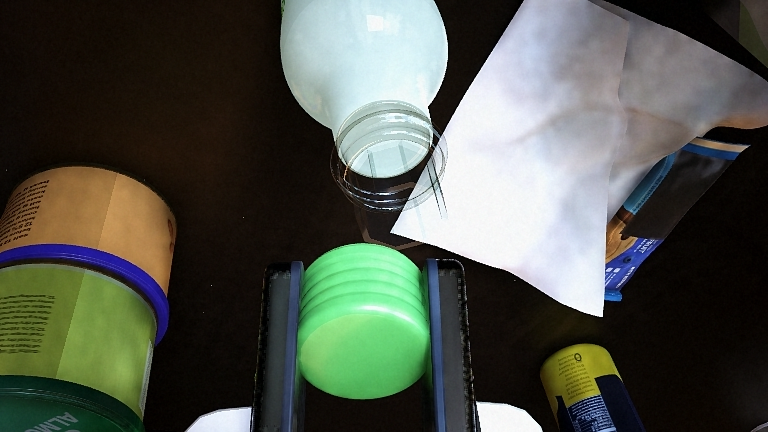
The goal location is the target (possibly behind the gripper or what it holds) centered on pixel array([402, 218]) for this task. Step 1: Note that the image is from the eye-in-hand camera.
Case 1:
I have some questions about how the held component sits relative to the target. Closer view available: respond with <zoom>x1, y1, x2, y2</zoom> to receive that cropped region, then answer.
<zoom>190, 152, 470, 432</zoom>
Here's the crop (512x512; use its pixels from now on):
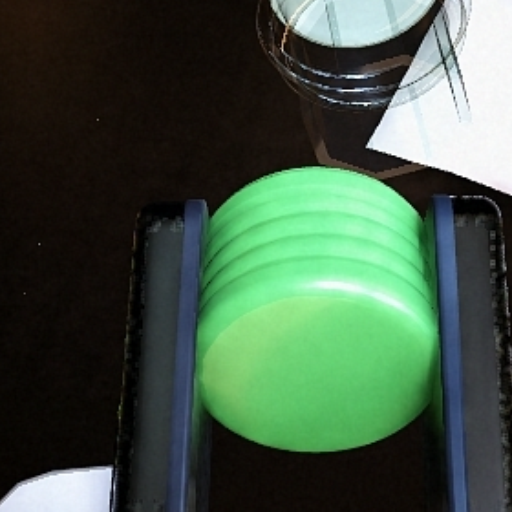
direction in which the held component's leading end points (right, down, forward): [-0.03, -0.60, 0.80]
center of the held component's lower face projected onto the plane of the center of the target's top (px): (302, 156)
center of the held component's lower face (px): (316, 252)
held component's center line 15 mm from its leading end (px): (316, 357)
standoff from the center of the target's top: 15 mm
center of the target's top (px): (388, 121)
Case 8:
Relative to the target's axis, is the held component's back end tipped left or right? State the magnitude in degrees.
left, 5 degrees
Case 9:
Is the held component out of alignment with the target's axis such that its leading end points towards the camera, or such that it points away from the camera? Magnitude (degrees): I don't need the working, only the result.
away, 8 degrees
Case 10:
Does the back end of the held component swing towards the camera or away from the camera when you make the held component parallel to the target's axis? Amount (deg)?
away, 8 degrees
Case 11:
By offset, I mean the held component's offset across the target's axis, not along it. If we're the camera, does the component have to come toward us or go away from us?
toward us
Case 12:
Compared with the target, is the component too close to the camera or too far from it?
Too far
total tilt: 10 degrees
